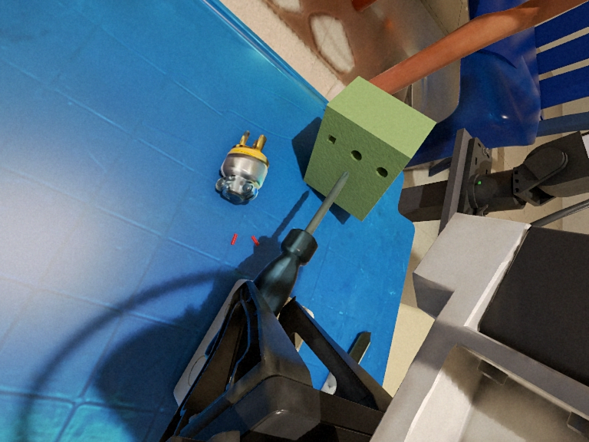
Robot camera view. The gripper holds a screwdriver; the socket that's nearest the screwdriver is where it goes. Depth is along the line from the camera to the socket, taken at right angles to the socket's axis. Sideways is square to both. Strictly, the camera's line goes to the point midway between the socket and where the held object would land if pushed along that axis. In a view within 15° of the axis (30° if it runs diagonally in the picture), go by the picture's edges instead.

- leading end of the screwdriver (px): (348, 171)
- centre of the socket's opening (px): (356, 155)
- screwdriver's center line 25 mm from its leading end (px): (333, 193)
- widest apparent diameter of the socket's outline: 12 px
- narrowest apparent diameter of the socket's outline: 9 px
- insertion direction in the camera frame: [0.59, -0.66, 0.46]
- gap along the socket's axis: 0.016 m
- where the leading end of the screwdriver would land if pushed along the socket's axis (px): (358, 159)
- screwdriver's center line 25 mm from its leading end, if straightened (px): (331, 191)

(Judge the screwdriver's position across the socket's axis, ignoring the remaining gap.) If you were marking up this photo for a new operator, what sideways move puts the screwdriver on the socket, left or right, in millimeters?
Left, 3 mm

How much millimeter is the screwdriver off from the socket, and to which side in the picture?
3 mm to the right

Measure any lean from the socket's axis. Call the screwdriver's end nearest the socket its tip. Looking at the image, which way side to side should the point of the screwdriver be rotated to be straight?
Right

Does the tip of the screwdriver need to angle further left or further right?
Further right
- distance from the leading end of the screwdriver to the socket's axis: 0.004 m
